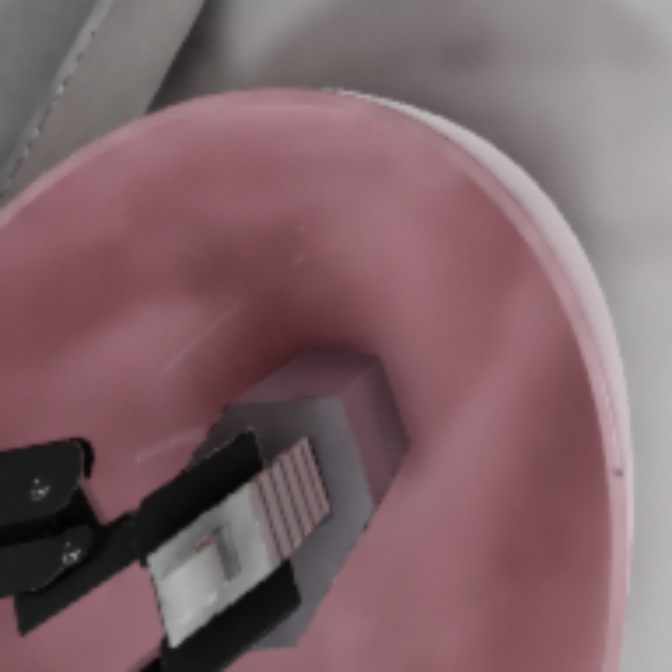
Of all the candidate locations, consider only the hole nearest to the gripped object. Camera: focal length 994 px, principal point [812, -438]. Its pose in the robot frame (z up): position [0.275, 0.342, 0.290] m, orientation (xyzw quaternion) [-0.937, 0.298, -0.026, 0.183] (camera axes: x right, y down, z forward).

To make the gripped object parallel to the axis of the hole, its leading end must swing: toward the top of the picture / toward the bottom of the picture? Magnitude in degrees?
1° down
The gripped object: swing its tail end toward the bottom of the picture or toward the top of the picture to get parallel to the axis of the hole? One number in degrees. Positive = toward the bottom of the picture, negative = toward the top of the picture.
-1
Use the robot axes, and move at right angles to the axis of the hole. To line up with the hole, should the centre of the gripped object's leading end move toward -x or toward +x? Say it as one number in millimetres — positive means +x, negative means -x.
-2.2
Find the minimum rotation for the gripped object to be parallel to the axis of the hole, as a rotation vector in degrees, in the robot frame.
[1, 4, 0]
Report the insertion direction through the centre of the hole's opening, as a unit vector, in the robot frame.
[-0.39, 0.00, -0.92]
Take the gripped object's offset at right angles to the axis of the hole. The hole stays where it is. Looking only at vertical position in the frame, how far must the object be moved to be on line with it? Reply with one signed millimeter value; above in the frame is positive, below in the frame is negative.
-2.6 mm
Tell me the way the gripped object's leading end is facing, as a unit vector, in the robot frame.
[-0.32, -0.02, -0.95]
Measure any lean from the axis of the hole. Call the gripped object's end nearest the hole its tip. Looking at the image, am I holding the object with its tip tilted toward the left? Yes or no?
No
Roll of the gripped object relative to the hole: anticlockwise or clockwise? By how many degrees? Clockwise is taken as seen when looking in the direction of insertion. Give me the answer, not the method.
1° anticlockwise
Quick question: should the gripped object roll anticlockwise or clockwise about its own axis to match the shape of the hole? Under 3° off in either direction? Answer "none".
none
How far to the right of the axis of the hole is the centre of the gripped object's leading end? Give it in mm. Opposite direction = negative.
+1.1
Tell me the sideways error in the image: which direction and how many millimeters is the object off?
Right, 1.1 mm
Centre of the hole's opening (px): [260, 520]
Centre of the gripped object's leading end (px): [258, 515]
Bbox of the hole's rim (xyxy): [184, 436, 334, 611]
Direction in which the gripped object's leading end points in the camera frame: [-0.20, 0.53, 0.83]
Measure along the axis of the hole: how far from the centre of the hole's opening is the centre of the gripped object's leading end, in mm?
Unclear from nearly end-on: probably 0 to 22 mm. A side view would help.
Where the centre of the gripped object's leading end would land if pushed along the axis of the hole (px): [271, 500]
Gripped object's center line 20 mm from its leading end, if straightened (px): [235, 544]
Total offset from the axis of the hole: 2.8 mm
